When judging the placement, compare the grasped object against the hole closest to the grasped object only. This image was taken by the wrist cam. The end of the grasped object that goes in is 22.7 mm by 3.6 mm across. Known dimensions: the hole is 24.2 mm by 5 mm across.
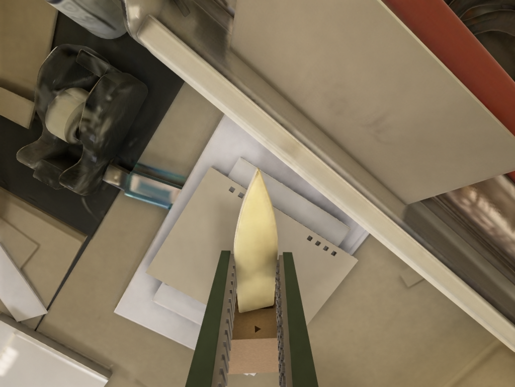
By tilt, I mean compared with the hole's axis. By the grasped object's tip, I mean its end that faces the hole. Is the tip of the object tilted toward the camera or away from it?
away
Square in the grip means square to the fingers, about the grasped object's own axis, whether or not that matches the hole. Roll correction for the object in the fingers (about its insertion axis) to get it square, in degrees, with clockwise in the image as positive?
15.4°
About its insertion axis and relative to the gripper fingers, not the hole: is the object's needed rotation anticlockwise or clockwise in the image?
clockwise
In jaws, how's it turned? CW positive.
-15.4°
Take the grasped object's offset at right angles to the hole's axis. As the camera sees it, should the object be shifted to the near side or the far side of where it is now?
the far side
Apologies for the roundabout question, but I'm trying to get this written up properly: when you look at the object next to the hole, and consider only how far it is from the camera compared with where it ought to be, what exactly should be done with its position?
Move it farther from the camera
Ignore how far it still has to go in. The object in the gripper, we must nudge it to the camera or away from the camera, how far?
Away from the camera, 1.6 mm.
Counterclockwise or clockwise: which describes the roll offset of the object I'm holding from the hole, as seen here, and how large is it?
Counterclockwise, 12.1°.
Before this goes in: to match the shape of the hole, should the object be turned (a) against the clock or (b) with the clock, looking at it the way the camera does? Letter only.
b
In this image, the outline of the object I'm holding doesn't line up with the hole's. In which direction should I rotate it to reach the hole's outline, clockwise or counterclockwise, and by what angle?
Clockwise, 12.1°.
